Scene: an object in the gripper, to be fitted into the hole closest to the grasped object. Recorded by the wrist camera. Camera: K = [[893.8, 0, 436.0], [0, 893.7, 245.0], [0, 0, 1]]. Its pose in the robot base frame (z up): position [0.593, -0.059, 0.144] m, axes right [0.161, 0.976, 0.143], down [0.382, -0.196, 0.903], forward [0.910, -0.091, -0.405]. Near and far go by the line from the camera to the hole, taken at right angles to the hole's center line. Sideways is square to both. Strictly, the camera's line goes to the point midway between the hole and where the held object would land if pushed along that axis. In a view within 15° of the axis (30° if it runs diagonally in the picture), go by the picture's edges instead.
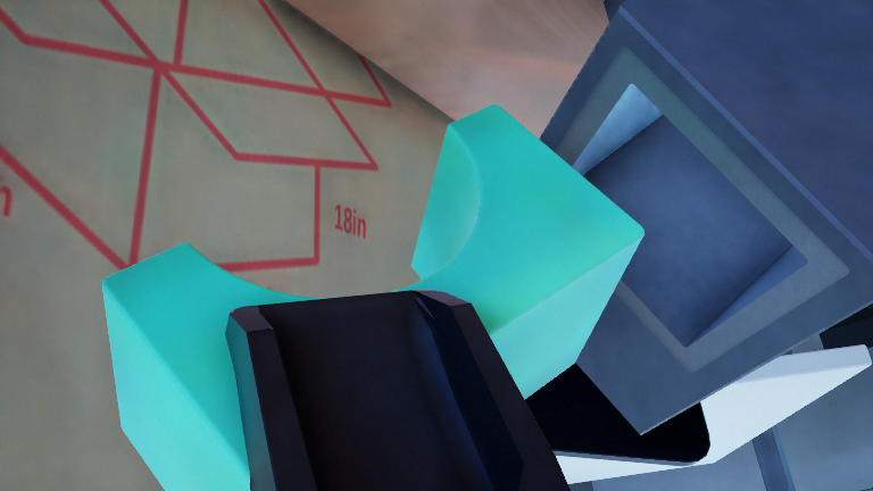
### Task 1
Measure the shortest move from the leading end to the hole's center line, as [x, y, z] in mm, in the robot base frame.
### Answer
[4.1, 4.5, 8.6]
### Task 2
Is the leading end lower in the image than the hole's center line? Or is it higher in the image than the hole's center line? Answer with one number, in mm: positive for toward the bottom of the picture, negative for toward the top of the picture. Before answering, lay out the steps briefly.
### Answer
Leading end at [538, 236], hole at [660, 227]
Gap along the axis ≈ 19.0 mm
Pushed straight in, it lands at [620, 173]
Its miss has a component of 67.2 px toward the top of the picture
Scale that way ≈ 6.41 px/mm
Offset = 67.2 / 6.41 = 10.5 mm
Final answer: -10.5
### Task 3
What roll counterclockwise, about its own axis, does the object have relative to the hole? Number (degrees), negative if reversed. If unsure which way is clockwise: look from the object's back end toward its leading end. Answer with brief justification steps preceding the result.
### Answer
Across its leading end, its midline runs from [473, 176] to [610, 301]
Matched to the hole, that would run from [479, 162] to [601, 313]
So it's rolled about 13° counterclockwise
Final answer: +13
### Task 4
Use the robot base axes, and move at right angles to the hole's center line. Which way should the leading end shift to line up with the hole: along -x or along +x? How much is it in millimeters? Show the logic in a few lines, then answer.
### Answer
Move toward the bottom of the picture ≈ 10.5 mm, along [0.30, 0.47, 0.83]
Move to the far side ≈ 1.0 mm, along [0.90, -0.43, -0.09]
x: 10.5 × 0.3 + 1.0 × 0.9 = 4.0 mm
Final answer: 4.0 mm +x
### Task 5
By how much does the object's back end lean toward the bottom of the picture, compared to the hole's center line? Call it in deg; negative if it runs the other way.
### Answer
-5
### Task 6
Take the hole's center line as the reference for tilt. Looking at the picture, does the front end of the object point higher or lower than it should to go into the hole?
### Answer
lower
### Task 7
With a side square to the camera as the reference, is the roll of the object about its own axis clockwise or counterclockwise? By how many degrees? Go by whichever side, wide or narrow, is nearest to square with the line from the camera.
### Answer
26° counterclockwise
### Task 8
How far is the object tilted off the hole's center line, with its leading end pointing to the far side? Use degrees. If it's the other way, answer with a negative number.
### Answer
+8
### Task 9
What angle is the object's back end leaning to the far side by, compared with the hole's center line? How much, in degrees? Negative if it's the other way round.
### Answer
-8
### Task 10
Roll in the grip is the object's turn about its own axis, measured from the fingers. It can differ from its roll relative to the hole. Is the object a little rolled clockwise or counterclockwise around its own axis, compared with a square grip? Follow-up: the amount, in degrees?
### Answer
8° counterclockwise
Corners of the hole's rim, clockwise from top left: [631, 81], [809, 261], [685, 348], [547, 200]
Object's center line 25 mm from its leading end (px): [411, 311]
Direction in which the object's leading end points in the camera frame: [0.73, -0.40, 0.55]
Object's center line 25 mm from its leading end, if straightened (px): [413, 333]
